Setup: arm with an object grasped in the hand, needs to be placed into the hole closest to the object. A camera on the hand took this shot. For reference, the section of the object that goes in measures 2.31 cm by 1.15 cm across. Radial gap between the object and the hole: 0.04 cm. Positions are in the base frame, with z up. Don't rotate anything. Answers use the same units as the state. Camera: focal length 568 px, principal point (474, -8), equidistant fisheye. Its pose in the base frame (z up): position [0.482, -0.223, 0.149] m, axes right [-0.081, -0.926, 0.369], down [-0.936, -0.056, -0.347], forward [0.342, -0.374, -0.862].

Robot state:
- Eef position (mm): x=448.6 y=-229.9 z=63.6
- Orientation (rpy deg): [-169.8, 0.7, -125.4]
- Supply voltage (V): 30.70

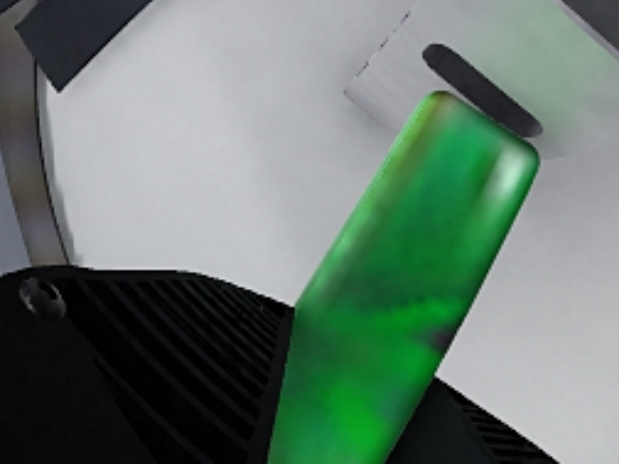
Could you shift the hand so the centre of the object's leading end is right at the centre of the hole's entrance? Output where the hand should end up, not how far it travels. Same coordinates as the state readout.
x=453.0 y=-228.1 z=66.9
